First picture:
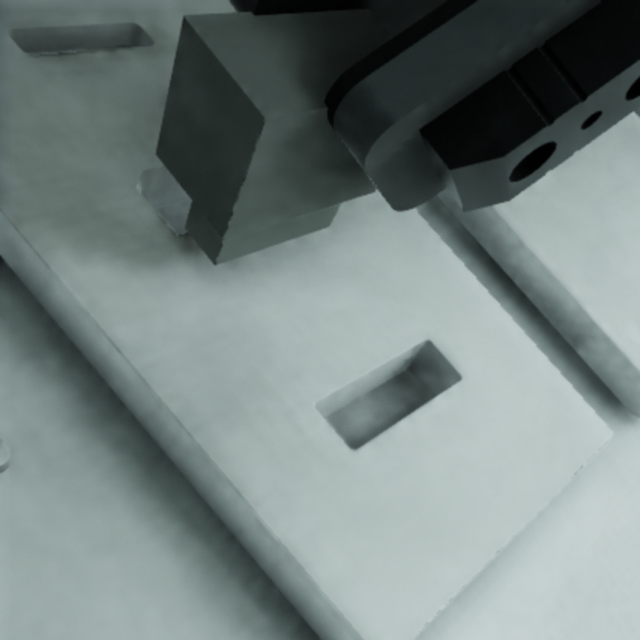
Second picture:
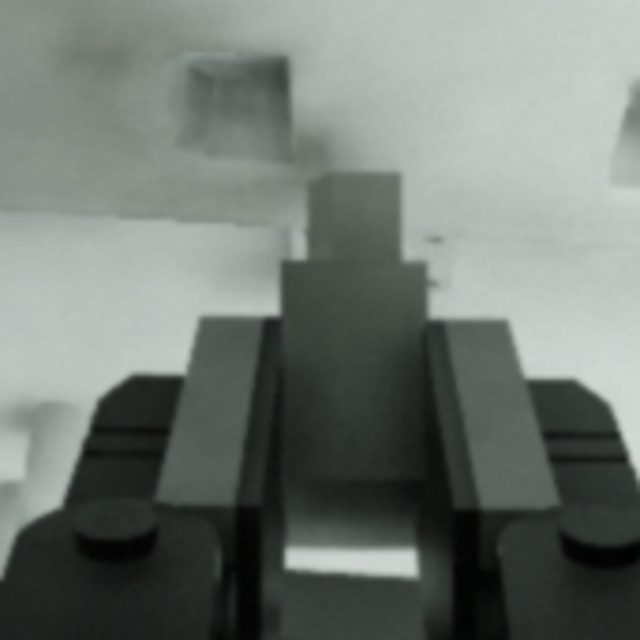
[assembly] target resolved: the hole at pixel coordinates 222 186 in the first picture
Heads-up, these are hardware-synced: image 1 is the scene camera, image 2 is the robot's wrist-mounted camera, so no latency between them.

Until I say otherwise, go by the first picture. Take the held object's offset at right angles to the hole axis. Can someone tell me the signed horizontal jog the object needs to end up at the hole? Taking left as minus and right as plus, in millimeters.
-5 mm
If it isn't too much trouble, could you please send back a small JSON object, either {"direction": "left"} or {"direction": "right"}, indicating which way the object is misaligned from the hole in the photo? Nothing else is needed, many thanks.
{"direction": "right"}
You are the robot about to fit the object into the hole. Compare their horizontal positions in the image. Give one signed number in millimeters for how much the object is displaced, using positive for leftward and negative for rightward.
-5 mm
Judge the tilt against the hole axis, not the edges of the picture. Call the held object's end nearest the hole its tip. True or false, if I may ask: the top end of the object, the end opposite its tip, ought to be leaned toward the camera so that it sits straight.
False
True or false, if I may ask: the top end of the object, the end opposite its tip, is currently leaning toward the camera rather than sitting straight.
True
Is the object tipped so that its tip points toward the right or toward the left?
Its tip points toward the left.
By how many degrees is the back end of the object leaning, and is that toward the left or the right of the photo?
2°, toward the right.
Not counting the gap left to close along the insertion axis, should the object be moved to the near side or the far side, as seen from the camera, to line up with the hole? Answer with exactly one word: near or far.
far
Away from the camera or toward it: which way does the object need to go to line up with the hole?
away
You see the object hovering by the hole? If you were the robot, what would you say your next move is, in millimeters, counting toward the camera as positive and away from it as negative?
-11 mm
